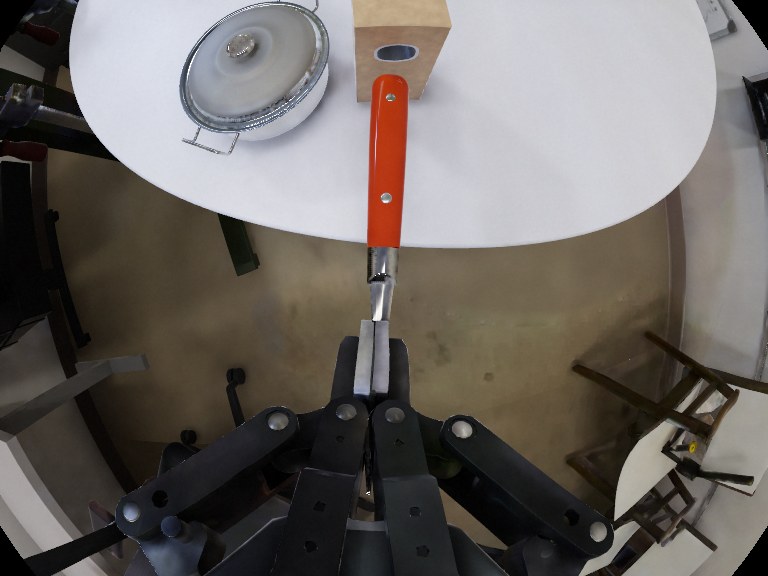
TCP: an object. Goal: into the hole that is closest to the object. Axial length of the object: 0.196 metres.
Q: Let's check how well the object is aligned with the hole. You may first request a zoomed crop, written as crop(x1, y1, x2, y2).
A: crop(310, 40, 490, 220)
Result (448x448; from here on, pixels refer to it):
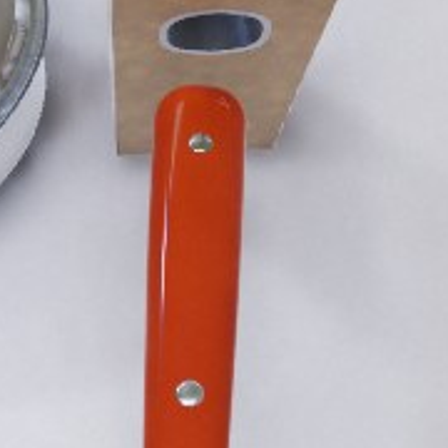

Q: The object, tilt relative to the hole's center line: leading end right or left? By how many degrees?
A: right, 7°

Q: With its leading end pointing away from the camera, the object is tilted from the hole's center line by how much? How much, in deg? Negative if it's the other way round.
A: 11

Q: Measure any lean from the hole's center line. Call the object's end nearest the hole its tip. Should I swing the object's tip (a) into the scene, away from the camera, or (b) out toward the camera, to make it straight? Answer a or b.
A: b

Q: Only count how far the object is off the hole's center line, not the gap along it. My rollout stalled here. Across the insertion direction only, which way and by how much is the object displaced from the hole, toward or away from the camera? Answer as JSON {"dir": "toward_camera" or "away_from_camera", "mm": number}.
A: {"dir": "away_from_camera", "mm": 4}

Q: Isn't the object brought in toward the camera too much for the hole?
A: No

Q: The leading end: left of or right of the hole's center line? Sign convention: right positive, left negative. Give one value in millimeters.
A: -4
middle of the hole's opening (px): (215, 32)
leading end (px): (201, 91)
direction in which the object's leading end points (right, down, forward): [0.04, -1.00, 0.01]
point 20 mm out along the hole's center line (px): (226, 114)
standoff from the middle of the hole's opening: 12 mm
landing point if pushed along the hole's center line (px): (195, 45)
